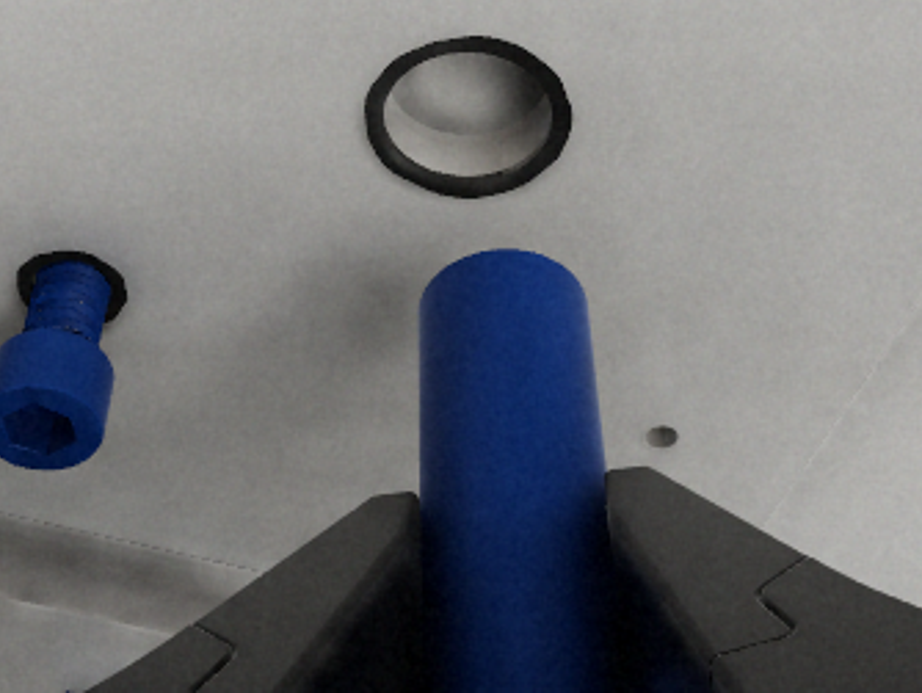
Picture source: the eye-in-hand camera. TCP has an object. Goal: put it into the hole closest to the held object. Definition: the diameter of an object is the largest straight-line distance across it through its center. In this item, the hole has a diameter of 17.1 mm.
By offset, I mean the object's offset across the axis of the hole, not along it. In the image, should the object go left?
Yes
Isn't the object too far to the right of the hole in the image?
Yes
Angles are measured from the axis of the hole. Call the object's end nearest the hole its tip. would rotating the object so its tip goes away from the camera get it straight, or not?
no
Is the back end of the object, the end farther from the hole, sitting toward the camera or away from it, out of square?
Toward the camera
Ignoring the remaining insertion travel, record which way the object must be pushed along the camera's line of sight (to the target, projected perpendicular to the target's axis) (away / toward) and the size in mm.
Toward, 7 mm
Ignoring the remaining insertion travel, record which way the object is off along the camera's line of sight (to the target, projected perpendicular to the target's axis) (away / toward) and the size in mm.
Away, 7 mm
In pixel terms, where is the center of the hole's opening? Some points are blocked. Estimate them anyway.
[467, 118]
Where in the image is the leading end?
[502, 309]
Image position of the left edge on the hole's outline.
[382, 119]
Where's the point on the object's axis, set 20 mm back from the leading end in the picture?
[512, 472]
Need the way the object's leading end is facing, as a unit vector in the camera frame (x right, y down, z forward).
[-0.03, -0.53, 0.85]
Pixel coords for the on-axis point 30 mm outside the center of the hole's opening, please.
[467, 340]
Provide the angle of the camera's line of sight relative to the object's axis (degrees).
44
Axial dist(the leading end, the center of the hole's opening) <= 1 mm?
No
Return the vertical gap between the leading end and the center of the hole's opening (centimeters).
2.0
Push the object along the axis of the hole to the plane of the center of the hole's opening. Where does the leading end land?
[500, 167]
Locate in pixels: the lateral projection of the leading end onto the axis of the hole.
[467, 258]
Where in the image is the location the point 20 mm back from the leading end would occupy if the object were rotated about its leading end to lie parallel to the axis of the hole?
[506, 479]
